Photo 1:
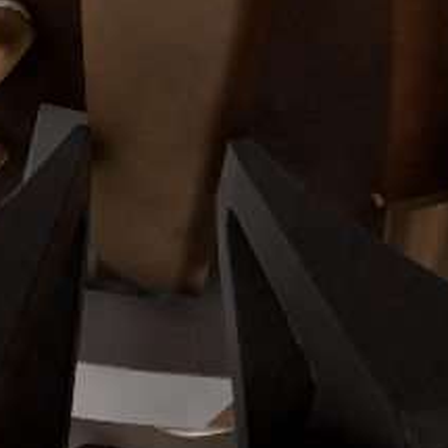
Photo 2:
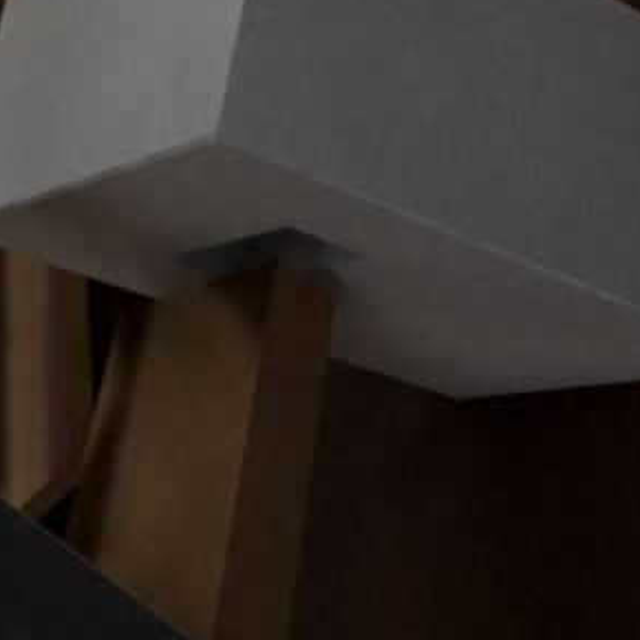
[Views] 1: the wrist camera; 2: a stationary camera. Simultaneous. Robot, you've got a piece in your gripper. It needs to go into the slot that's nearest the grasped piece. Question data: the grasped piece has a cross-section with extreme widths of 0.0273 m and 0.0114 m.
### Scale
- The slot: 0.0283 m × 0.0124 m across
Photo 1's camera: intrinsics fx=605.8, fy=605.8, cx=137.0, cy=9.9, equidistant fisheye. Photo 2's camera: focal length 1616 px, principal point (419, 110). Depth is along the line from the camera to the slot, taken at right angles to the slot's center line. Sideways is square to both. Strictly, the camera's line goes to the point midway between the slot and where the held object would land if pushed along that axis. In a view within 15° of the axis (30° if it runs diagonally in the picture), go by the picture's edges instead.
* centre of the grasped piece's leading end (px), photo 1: (153, 270)
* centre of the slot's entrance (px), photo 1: (126, 276)
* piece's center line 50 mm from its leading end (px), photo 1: (164, 161)
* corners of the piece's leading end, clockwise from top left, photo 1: (108, 241), (207, 261), (200, 298), (97, 277)
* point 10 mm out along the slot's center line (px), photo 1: (137, 256)
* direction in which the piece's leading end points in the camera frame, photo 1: [-0.02, 0.77, 0.64]
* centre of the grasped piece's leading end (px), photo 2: (225, 306)
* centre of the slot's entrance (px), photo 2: (262, 257)
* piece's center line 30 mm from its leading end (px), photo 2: (183, 526)
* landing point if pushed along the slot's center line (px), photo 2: (234, 261)
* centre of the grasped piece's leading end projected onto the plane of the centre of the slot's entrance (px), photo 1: (146, 282)
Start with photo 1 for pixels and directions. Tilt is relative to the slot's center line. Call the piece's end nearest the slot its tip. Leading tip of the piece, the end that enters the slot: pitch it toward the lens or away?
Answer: Toward the lens
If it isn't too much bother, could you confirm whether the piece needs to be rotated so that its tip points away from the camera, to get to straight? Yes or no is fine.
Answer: No
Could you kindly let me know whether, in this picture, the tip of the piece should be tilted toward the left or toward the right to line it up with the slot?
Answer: The tip should be tilted toward the left.
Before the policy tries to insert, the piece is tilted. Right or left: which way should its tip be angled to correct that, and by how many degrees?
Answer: Left, 10 degrees
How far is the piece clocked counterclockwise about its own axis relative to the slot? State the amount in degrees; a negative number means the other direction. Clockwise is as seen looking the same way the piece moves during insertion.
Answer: -11
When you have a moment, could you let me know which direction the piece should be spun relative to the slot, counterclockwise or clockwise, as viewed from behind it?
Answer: Counterclockwise
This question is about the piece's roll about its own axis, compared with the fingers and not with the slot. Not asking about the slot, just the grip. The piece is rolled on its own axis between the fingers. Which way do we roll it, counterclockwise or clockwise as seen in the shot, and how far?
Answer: Counterclockwise, 12°
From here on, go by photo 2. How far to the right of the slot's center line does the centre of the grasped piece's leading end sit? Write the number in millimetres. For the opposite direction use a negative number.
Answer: -3
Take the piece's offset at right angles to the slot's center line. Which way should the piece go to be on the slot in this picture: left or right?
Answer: right
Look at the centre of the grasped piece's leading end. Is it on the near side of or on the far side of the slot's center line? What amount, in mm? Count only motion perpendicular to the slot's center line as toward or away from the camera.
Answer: far side, 4 mm
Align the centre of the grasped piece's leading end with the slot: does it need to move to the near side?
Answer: yes
